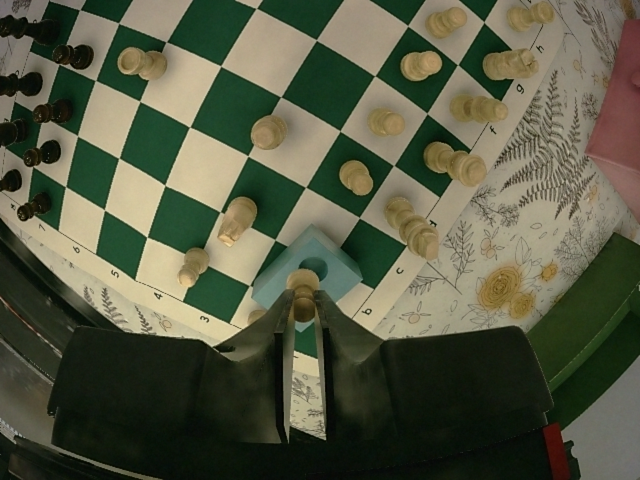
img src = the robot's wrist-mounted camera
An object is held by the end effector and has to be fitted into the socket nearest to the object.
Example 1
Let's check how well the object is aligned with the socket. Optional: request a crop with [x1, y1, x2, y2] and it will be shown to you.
[250, 220, 380, 350]
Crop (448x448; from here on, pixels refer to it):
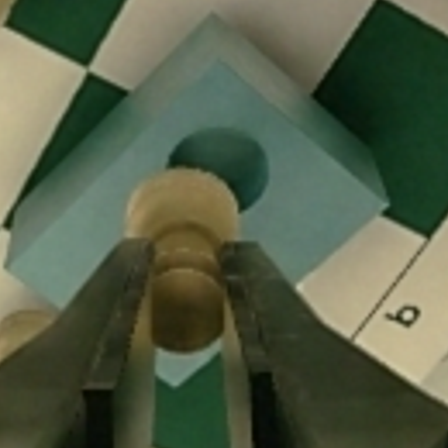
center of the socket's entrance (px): (217, 173)
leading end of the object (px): (182, 216)
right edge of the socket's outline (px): (270, 170)
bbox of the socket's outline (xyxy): [164, 126, 270, 218]
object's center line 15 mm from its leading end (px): (182, 273)
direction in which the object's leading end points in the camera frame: [-0.06, -0.40, 0.92]
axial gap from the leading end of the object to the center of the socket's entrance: 17.7 mm
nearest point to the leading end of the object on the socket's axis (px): (223, 232)
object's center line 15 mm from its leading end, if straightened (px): (184, 274)
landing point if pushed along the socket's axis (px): (179, 158)
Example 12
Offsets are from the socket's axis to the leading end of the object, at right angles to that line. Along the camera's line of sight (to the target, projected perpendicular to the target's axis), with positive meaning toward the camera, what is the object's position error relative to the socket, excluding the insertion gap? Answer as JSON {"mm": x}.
{"mm": 3.5}
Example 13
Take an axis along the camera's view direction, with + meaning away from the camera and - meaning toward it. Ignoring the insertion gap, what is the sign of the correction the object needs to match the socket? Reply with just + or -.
+
